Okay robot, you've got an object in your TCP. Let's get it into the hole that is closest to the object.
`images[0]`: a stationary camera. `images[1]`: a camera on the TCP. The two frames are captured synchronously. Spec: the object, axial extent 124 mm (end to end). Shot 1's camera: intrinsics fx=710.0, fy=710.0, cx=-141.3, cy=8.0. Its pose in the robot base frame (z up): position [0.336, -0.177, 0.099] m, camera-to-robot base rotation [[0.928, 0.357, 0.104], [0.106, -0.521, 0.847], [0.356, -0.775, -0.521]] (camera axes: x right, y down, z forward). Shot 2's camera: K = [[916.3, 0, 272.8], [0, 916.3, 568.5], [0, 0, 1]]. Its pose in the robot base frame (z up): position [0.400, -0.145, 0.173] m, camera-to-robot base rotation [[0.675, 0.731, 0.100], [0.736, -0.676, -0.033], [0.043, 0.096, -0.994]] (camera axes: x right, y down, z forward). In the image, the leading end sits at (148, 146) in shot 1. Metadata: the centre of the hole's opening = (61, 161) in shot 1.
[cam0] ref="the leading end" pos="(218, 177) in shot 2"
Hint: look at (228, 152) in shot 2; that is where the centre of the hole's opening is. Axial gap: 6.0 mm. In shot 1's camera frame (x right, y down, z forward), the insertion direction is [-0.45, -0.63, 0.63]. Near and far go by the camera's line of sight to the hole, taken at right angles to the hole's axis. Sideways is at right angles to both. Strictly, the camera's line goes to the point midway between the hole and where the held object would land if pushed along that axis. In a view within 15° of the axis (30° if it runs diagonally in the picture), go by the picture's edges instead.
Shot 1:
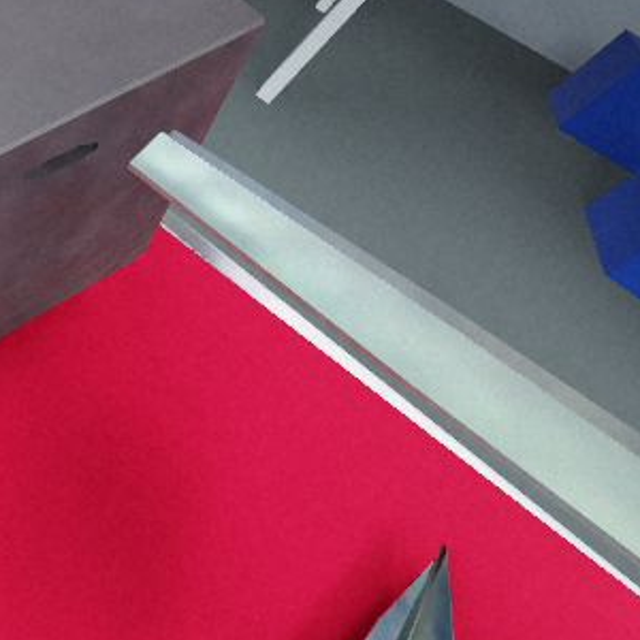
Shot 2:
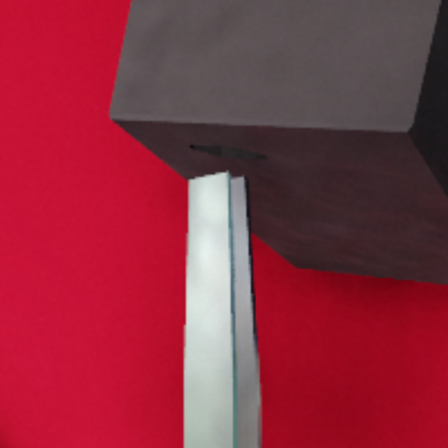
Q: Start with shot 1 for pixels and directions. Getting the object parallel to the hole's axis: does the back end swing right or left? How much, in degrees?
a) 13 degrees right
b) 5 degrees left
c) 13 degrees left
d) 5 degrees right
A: c
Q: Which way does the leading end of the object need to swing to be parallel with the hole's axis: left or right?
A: Right
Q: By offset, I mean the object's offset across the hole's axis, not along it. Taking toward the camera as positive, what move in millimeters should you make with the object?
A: -5 mm
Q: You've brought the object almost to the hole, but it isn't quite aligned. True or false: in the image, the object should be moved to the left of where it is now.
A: True
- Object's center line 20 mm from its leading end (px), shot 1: (365, 301)
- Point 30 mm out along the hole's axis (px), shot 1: (292, 444)
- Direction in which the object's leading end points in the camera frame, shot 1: [-0.66, -0.52, 0.54]
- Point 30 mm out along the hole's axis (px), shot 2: (178, 390)
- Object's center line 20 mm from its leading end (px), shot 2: (221, 349)
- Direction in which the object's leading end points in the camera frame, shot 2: [-0.02, -1.00, 0.02]
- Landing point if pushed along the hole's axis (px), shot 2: (229, 124)
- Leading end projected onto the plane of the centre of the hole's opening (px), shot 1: (107, 102)
